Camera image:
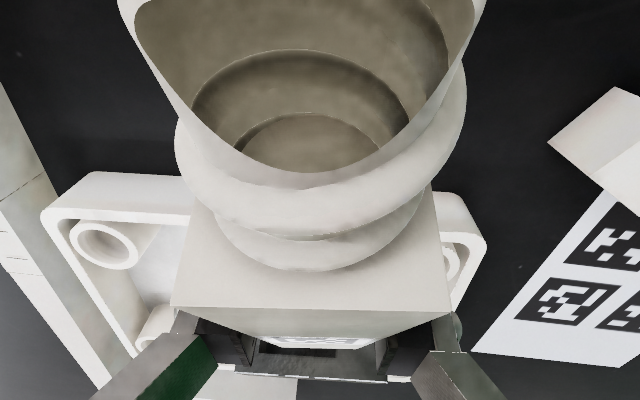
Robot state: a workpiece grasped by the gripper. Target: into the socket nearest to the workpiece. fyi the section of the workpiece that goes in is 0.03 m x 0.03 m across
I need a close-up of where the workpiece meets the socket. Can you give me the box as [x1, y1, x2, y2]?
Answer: [150, 50, 500, 400]
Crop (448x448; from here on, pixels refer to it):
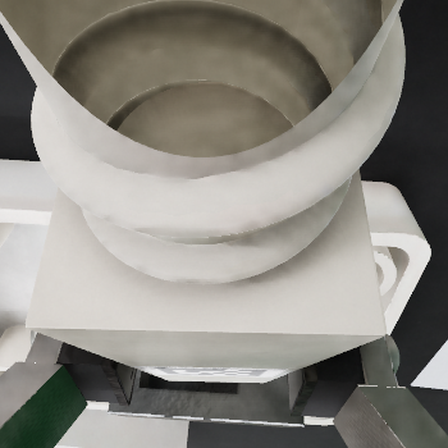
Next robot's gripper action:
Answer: Swing the workpiece's back end 3.6° up in the image, pivoting on its leading end. Turn it 2.0° clockwise, as seen from its back end. Move the workpiece 8.3 mm left. Then slide it straight in.
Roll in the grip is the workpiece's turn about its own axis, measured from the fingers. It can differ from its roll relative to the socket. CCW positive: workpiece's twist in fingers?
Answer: +2.4°
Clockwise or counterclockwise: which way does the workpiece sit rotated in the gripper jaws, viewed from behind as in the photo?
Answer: Counterclockwise
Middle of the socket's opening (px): (193, 338)
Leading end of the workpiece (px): (217, 330)
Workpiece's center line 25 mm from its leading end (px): (216, 315)
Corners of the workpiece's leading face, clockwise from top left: (174, 283), (262, 285), (265, 383), (167, 380)
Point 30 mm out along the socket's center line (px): (188, 316)
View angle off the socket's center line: 11.5°
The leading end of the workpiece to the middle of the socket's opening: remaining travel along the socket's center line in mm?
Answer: Unclear when looking along the axis: probably 5 to 20 mm. A side view would settle it.
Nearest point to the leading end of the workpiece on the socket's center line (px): (192, 331)
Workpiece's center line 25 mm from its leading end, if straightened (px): (217, 309)
